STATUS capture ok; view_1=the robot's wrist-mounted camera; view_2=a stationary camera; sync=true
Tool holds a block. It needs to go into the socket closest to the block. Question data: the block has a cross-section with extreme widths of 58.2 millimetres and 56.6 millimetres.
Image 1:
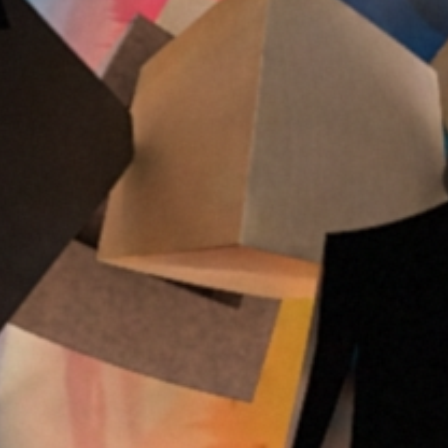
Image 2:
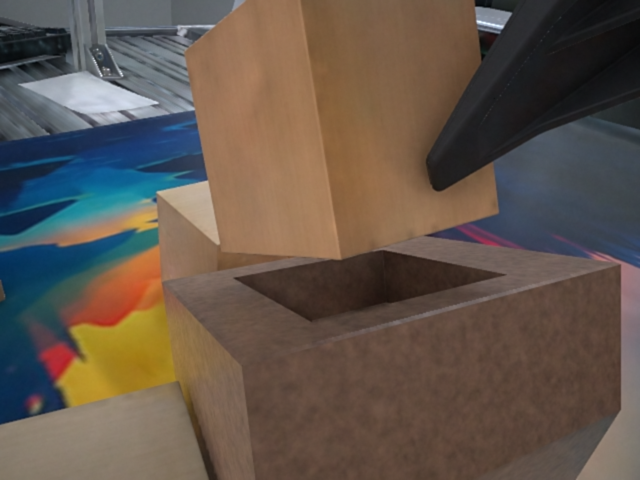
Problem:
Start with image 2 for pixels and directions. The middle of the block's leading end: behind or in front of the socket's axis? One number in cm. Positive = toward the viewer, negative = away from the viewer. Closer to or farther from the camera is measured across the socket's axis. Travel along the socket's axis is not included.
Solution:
-0.02
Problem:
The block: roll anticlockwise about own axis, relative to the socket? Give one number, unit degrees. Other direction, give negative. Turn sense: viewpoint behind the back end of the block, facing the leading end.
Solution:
10
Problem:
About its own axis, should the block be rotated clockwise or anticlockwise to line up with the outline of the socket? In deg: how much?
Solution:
10 degrees clockwise
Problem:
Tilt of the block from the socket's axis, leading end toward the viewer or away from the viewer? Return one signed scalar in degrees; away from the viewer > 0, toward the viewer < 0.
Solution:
-1
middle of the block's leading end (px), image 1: x=209, y=188
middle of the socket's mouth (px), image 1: x=189, y=193
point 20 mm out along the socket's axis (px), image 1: x=222, y=183
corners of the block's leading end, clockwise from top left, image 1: x=141, y=66, x=290, y=134, x=275, y=298, x=95, y=260
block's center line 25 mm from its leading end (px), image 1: x=263, y=170
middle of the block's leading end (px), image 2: x=353, y=234
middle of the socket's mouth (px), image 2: x=356, y=276
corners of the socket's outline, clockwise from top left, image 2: x=232, y=277, x=382, y=249, x=508, y=274, x=312, y=322
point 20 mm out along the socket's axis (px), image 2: x=351, y=208
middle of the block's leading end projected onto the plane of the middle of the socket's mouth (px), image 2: x=356, y=276
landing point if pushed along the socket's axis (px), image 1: x=190, y=194
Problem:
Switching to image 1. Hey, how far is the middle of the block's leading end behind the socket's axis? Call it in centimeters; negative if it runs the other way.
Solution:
0.01
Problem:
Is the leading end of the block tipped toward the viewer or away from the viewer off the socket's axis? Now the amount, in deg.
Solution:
4 degrees toward
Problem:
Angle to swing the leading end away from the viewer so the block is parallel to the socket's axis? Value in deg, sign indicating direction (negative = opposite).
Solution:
4
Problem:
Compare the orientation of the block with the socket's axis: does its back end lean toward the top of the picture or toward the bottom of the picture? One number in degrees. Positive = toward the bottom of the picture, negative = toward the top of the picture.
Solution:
0
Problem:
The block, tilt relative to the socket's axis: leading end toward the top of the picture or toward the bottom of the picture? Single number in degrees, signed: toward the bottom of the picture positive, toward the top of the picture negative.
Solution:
0
